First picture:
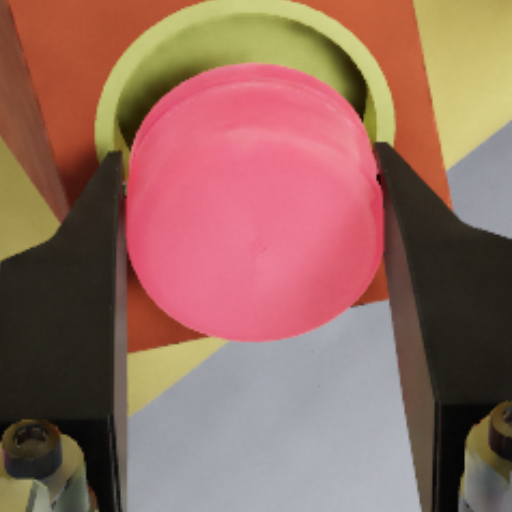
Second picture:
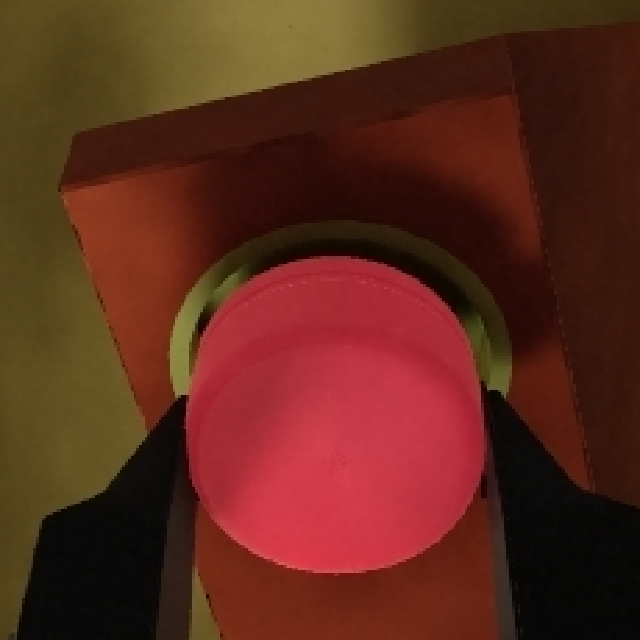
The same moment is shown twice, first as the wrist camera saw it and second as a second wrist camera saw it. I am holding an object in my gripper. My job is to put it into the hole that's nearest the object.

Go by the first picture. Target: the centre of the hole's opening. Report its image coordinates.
(245, 134)

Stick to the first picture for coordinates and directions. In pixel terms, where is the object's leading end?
(250, 167)

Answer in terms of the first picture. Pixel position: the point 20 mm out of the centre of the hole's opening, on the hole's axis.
(254, 210)

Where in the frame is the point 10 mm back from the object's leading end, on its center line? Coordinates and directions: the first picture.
(254, 210)

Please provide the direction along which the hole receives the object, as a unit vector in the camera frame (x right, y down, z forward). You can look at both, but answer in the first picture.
[-0.03, -0.40, 0.92]

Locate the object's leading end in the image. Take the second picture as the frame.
(333, 377)

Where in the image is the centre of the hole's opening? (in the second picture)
(337, 367)

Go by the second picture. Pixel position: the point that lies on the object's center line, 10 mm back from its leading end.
(332, 424)

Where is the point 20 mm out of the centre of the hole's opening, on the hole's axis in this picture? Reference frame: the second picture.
(335, 471)

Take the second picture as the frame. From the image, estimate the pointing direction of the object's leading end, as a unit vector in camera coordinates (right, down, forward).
[0.16, -0.48, 0.86]

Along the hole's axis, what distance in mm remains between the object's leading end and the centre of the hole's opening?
5 mm

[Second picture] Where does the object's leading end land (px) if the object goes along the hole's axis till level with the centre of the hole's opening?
(333, 352)

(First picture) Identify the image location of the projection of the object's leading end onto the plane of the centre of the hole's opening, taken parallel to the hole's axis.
(248, 148)

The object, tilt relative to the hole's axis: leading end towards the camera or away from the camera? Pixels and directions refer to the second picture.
away

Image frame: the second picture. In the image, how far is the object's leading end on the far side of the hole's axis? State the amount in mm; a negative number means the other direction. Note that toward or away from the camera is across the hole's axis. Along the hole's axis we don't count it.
-2
